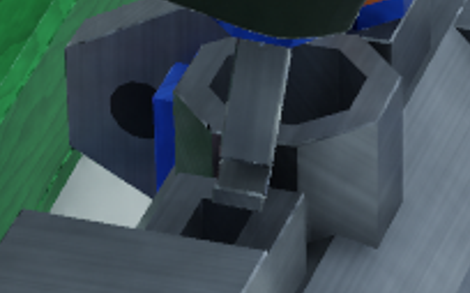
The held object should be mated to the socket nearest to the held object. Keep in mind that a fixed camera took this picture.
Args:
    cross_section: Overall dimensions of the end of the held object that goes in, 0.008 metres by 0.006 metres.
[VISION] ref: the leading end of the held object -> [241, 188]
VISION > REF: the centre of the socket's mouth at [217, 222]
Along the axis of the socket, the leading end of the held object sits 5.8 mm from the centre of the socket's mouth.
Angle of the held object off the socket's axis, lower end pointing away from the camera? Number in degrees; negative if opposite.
+4
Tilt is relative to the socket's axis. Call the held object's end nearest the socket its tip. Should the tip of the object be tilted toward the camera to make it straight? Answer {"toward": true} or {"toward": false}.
{"toward": true}
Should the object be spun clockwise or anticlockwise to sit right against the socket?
clockwise
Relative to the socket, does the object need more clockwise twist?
Yes.
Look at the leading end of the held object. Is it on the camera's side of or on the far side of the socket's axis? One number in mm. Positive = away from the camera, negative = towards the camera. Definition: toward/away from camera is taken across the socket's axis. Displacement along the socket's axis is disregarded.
-2
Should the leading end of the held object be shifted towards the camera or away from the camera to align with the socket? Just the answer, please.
away
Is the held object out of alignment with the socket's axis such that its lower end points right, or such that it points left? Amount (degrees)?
left, 8°
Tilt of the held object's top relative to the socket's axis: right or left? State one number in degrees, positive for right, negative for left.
+8
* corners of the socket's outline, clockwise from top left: [201, 197], [256, 207], [232, 247], [177, 238]
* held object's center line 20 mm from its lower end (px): [263, 49]
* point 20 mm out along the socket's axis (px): [212, 78]
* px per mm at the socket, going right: 8.5
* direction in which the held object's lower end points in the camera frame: [-0.13, 0.80, 0.59]
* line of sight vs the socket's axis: 56°
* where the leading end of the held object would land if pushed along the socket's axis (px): [242, 229]
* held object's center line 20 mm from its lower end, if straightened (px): [237, 42]
